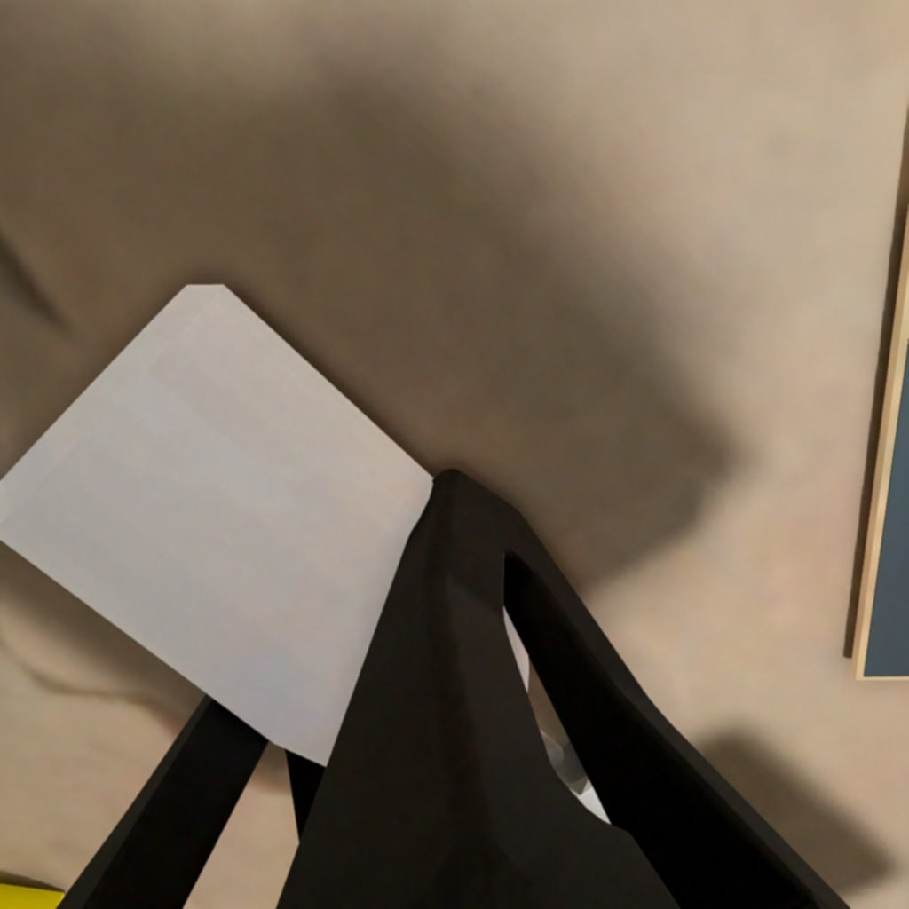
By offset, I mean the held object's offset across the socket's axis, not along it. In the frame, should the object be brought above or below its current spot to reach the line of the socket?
Above

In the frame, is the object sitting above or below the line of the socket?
Below

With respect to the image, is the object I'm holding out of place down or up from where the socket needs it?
down

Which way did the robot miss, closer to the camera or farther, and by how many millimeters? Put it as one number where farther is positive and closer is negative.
+4.3 mm

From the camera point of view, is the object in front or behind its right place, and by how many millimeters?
Behind, 4.3 mm
